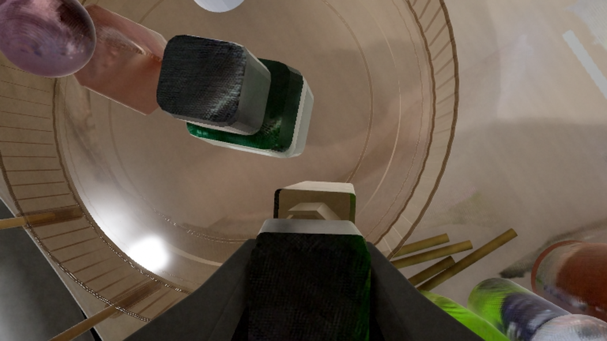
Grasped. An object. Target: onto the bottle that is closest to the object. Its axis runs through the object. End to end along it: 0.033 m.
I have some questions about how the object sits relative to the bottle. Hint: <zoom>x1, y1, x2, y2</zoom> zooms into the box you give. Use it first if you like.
<zoom>210, 131, 420, 341</zoom>
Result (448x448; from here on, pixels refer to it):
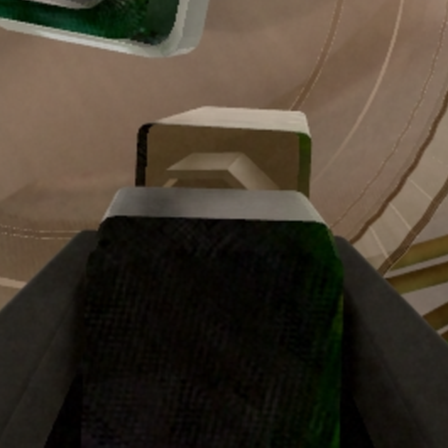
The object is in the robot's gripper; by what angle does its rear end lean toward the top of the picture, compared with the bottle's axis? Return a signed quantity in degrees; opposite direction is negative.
1
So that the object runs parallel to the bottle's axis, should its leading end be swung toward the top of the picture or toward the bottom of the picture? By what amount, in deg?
1 degree up
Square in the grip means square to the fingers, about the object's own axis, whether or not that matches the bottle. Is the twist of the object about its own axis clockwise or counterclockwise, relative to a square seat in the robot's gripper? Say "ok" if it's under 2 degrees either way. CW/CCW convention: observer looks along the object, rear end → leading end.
ok
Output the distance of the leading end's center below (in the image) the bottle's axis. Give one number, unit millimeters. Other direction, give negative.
6.9
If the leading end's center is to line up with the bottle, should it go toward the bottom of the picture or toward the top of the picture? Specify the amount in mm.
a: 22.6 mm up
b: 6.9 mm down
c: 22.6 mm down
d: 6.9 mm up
d
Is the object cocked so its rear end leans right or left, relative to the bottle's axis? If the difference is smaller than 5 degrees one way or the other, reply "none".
right
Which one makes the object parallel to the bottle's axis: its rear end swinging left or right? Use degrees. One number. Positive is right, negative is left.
-7
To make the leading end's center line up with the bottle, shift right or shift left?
left
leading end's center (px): (208, 297)
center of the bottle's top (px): (198, 244)
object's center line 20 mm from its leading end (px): (210, 337)
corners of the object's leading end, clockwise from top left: (114, 185), (308, 191), (302, 409), (108, 404)
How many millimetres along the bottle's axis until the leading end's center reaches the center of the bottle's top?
Hard to tell when looking along the axis: about 0 to 13 mm. A side view would settle it.
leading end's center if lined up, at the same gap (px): (195, 249)
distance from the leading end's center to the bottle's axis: 7.1 mm
